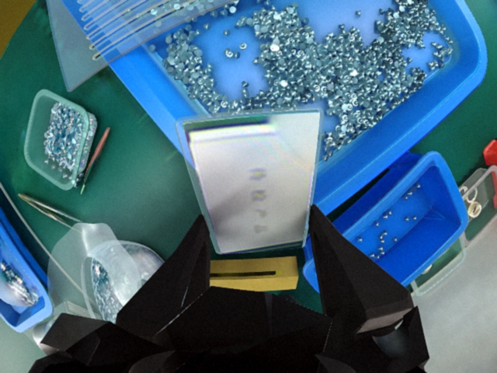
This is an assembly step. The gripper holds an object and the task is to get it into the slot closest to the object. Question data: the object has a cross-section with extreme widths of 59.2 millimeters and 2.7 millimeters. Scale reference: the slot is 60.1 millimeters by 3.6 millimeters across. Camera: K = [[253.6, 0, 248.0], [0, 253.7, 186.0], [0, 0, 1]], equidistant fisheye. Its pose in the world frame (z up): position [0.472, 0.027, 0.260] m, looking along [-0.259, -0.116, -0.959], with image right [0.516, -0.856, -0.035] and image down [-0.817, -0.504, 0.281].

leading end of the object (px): [260, 250]
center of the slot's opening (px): [239, 274]
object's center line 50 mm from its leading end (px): [256, 201]
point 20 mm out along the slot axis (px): [236, 264]
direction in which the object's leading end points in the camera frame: [0.08, 0.70, 0.71]
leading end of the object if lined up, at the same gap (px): [231, 247]
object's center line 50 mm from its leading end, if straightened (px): [256, 203]
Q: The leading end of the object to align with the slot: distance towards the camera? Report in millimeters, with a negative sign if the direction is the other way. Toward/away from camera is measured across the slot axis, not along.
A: -6
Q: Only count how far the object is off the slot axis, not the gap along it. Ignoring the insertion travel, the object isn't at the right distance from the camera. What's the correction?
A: Move it farther from the camera.
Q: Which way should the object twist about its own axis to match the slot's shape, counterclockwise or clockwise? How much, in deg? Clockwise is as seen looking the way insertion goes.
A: clockwise, 2°
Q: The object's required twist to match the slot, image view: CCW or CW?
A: CW
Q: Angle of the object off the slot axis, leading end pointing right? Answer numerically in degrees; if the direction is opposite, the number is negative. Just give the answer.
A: 0
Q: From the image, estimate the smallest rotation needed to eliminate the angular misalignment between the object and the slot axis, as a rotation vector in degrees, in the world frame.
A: [1, -1, 0]
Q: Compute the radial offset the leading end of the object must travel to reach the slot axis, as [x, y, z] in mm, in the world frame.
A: [-9.9, 16.6, -2.8]
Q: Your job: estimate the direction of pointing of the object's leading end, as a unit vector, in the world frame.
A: [-0.72, -0.50, -0.48]
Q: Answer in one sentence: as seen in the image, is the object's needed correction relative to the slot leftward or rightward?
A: Its needed correction is leftward.
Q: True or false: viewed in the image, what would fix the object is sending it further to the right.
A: False
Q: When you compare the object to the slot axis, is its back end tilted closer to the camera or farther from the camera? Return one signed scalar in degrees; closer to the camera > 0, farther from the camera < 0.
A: -1
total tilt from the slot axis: 2°
